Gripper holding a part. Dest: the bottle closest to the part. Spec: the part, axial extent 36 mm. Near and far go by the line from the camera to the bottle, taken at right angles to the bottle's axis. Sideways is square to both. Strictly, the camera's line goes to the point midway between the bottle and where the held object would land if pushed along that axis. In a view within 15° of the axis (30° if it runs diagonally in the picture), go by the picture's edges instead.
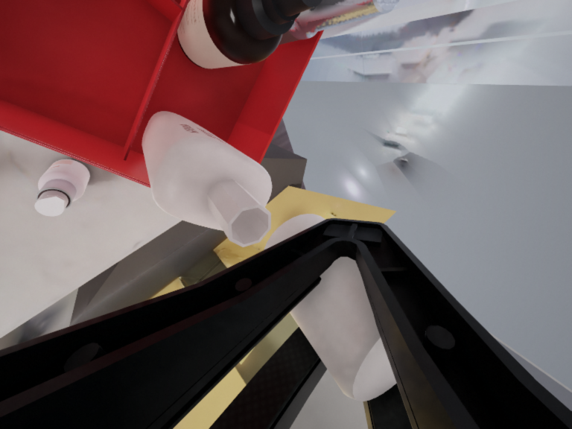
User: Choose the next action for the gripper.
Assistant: Tilt the part's tail end 7° away from the camera, pivoting on its leading end. Move the part 7 mm left and 4 mm away from the camera. Then guide it straight on.
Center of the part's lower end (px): (300, 252)
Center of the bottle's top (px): (251, 226)
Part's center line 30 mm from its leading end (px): (375, 326)
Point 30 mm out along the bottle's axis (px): (288, 271)
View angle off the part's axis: 45°
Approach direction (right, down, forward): [-0.52, -0.45, 0.73]
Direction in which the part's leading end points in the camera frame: [-0.46, -0.37, 0.81]
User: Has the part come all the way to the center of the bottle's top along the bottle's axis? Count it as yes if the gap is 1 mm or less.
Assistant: No
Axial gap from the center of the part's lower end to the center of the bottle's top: 31 mm
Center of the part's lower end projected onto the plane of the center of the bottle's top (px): (258, 210)
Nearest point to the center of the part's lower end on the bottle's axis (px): (289, 272)
